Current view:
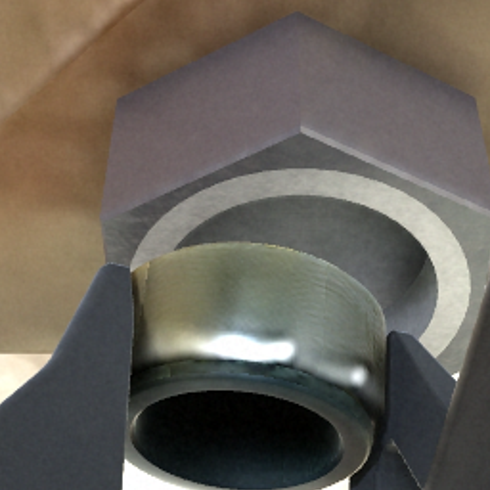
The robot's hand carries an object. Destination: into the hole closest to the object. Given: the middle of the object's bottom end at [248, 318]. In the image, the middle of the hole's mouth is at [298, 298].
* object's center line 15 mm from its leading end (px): [238, 422]
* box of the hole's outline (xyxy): [159, 194, 438, 388]
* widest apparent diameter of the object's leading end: 273 px
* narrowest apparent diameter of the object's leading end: 147 px
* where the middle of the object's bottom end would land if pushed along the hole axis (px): [249, 278]
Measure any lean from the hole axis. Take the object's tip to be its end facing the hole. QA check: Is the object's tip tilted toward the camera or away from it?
The tip is tilted 10° toward the camera.
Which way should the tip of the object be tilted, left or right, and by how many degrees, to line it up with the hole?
Left, 4 degrees
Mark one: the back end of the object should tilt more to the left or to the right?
right
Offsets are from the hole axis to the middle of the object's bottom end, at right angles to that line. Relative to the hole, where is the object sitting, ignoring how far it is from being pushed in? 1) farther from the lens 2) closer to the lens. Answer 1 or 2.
2
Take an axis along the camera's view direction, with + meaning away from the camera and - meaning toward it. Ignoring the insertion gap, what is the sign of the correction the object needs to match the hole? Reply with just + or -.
+
